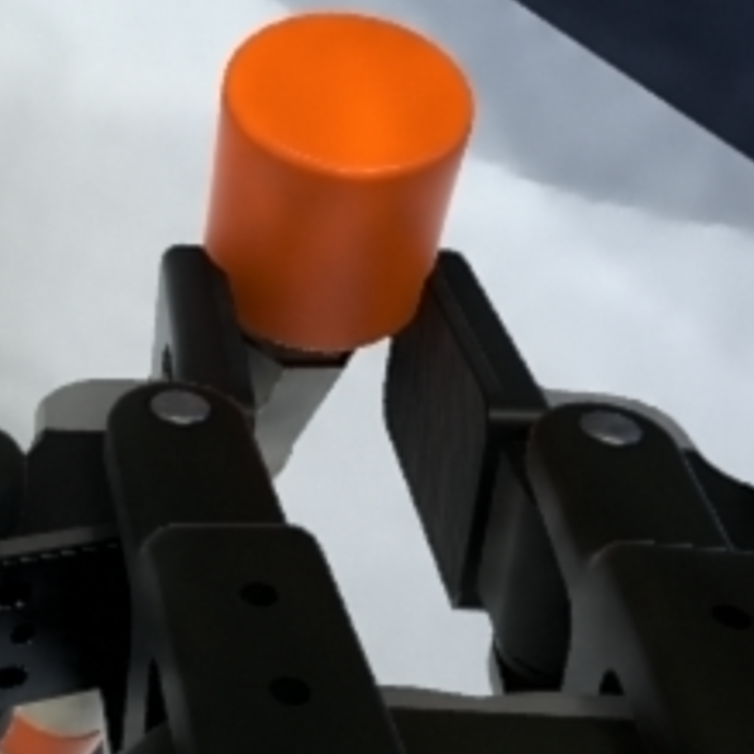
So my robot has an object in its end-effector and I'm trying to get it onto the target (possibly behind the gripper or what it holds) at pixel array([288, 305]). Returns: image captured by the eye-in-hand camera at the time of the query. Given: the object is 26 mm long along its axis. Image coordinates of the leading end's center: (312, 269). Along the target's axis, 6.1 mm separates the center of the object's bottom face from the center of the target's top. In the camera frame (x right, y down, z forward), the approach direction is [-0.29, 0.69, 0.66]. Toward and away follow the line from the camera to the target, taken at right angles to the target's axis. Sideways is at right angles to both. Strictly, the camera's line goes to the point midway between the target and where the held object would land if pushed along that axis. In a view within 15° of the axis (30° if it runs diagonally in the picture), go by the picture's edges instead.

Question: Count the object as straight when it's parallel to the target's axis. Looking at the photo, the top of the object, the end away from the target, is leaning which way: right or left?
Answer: left

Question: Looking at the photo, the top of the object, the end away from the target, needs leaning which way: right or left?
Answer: right

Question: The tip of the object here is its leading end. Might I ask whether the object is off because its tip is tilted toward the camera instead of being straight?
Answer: No

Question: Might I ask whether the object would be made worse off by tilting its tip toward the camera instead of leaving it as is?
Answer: No
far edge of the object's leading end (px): (350, 199)
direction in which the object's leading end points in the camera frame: [-0.02, 0.71, 0.71]
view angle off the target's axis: 49°
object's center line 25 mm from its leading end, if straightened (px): (413, 100)
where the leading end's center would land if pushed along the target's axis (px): (291, 306)
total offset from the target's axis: 0.0003 m
